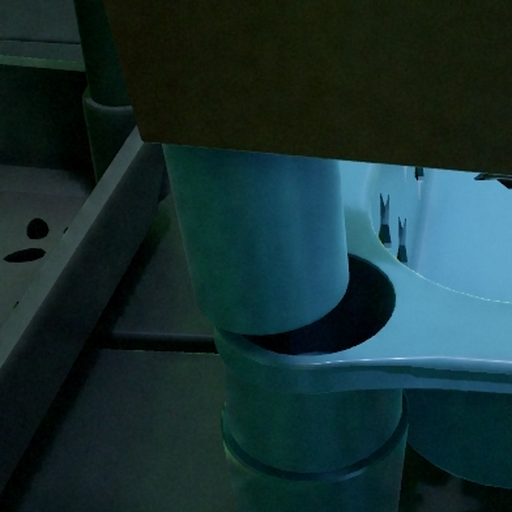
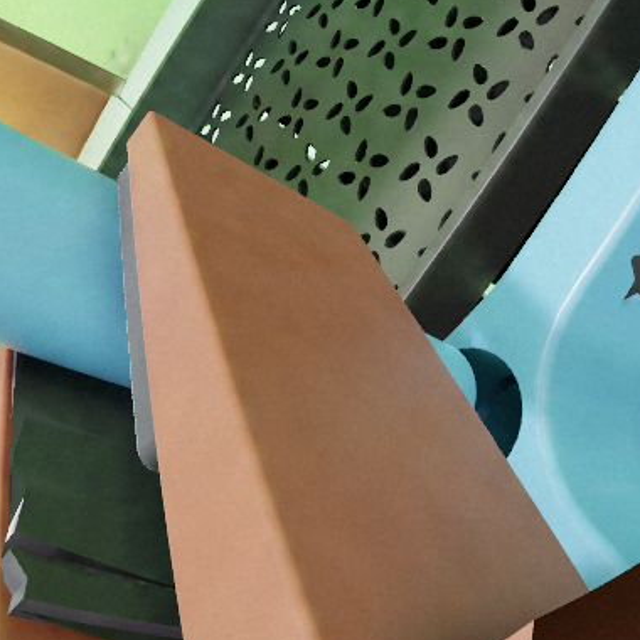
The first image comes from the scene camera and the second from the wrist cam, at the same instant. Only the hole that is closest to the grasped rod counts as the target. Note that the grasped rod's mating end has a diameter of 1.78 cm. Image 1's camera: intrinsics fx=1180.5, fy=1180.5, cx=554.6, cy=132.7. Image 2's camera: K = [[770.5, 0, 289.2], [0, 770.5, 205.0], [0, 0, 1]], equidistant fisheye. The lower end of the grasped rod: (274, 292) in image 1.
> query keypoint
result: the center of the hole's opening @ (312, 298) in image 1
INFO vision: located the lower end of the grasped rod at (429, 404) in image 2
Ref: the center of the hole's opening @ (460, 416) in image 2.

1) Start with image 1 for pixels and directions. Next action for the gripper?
Tilt the grasped rod's rear end 4° right and 3° closer to the camera, pivoting on its leading end. Move the grasped rod 4 mm right and 1 mm farther from the camera. Then slide it straight in.

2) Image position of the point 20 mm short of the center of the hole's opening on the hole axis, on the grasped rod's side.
(308, 157)

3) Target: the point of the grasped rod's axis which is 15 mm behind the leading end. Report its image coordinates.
(258, 184)

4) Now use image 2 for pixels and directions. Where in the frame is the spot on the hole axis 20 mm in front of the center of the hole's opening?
(365, 393)

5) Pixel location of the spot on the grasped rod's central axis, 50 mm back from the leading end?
(116, 285)

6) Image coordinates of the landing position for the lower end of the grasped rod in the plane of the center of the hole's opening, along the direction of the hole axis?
(437, 406)

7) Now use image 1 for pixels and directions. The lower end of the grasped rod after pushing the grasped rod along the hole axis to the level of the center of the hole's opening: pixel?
(274, 304)
